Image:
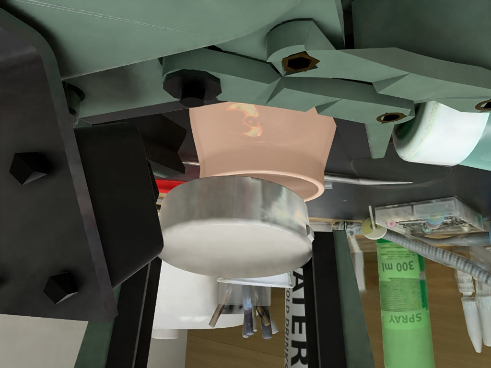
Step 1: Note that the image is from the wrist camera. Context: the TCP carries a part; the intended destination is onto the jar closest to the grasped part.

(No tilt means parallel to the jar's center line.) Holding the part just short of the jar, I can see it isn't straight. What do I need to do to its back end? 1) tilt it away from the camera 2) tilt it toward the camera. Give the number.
1
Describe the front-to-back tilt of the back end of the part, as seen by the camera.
Leaning toward the camera
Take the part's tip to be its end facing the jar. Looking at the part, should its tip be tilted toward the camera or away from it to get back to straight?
toward
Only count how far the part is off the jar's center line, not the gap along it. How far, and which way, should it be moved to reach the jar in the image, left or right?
10.1 mm right
